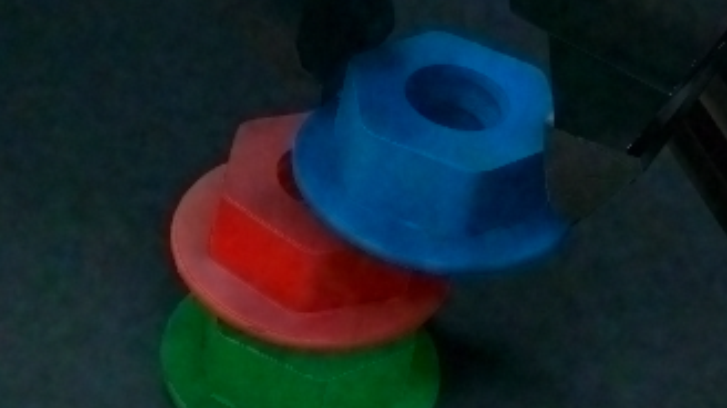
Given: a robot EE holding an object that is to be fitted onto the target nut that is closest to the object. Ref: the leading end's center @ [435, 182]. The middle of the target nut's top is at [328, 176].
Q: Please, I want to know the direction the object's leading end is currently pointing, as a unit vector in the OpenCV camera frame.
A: [-0.26, 0.78, 0.58]
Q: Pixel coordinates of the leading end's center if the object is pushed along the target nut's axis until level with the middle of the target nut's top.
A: [429, 207]
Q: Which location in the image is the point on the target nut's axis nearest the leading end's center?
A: [334, 150]
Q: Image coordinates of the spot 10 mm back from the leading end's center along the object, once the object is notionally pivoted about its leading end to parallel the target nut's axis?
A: [451, 119]
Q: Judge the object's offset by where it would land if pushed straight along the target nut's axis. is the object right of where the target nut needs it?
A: yes
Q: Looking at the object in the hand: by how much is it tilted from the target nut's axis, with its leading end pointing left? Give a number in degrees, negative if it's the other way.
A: 0
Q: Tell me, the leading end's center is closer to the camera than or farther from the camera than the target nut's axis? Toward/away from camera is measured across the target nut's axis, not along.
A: Closer
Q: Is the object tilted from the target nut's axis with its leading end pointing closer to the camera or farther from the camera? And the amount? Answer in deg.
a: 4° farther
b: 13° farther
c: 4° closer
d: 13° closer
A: c
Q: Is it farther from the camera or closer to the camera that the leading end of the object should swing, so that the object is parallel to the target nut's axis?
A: Farther
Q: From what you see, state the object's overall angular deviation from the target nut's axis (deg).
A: 4
